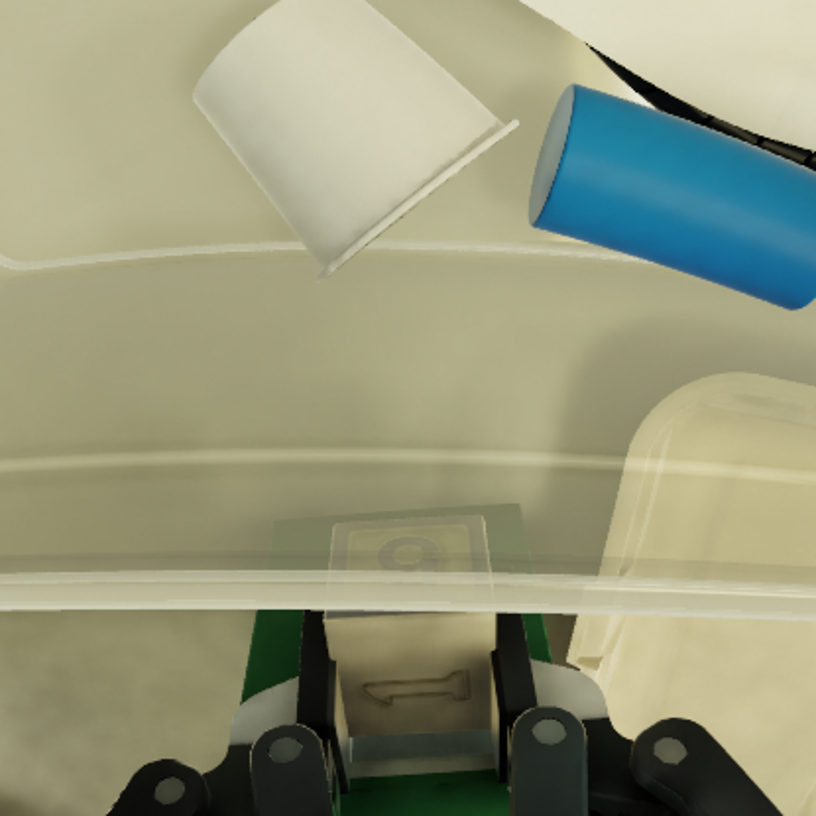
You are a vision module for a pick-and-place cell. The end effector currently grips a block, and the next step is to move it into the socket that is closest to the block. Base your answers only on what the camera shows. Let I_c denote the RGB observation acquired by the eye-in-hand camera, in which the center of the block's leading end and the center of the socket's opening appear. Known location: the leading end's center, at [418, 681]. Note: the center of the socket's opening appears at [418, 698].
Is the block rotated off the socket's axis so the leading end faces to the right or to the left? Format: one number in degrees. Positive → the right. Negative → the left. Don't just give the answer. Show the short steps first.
Leading end at [418, 681]
10 mm back along its center line: [415, 644]
If it were straight, that would be at [415, 644]
The difference has a component of 0.3 px to the right
At about 5.11 px/mm, that's 0.3 / 5.11 = 0.1 mm
Its back end leans asin(0.1 / 10) = 1° that way, so its leading end points to the left
Final answer: -1
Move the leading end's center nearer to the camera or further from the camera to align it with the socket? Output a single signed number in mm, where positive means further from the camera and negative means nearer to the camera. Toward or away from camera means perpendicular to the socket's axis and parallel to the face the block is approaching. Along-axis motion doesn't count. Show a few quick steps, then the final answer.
Leading end at [418, 681], socket at [418, 698]
Gap along the axis ≈ 3.1 mm
Pushed straight in, it lands at [419, 691]
Its miss has a component of 6.0 px further from the camera
Scale that way ≈ 3.44 px/mm
Offset = 6.0 / 3.44 = 1.7 mm
Final answer: -1.7
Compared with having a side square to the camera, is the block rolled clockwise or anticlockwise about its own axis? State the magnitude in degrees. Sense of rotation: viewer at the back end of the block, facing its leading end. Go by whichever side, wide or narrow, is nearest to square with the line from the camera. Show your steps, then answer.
Across its leading end, its midline runs from [347, 685] to [490, 677]
Square to the camera, that would run from [347, 687] to [490, 674]
So it's rolled about 2° clockwise
Final answer: clockwise, 2°
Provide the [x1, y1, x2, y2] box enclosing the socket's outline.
[337, 640, 504, 763]
